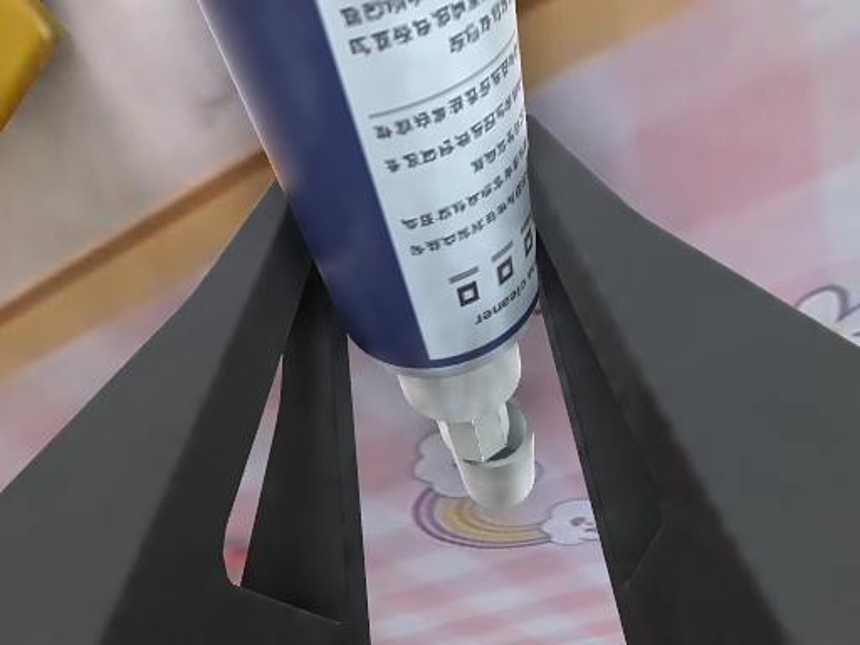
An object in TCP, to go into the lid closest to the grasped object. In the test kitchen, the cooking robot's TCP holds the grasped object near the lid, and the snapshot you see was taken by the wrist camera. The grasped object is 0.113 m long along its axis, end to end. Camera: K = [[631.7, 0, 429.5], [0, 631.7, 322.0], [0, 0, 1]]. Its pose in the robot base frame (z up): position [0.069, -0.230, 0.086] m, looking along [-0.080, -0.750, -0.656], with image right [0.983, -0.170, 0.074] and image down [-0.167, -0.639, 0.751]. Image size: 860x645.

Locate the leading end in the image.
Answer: (476, 432)
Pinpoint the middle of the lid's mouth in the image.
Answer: (489, 428)
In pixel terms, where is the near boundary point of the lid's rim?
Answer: (496, 460)
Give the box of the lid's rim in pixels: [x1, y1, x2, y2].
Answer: [453, 397, 526, 461]
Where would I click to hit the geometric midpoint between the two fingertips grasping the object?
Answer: (414, 169)
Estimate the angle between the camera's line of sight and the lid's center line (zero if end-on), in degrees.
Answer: 31 deg
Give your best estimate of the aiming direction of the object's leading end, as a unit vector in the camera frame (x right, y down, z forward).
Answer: [0.19, 0.65, 0.73]
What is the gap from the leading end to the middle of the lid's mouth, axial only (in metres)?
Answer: 0.0029 m
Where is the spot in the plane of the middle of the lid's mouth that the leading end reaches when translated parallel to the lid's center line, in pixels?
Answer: (478, 439)
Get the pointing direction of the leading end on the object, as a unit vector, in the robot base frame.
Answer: [0.02, -1.00, 0.03]
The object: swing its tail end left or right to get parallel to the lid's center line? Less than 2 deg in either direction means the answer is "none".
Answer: none
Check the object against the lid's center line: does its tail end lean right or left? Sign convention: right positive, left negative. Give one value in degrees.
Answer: -1
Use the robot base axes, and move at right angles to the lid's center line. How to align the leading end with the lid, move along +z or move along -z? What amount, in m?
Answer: -z, 0.0021 m
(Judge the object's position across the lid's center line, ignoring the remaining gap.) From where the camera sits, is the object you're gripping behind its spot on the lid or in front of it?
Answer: In front
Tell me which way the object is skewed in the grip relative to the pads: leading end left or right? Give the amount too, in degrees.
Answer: 0 deg
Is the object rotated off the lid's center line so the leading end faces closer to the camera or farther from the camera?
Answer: closer
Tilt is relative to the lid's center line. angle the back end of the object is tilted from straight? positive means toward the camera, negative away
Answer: -2°
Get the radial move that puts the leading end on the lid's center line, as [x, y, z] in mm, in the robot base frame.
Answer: [2.8, 0.0, -2.1]
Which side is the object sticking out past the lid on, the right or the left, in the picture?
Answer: left
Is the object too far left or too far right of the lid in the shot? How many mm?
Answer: Left, 2.9 mm
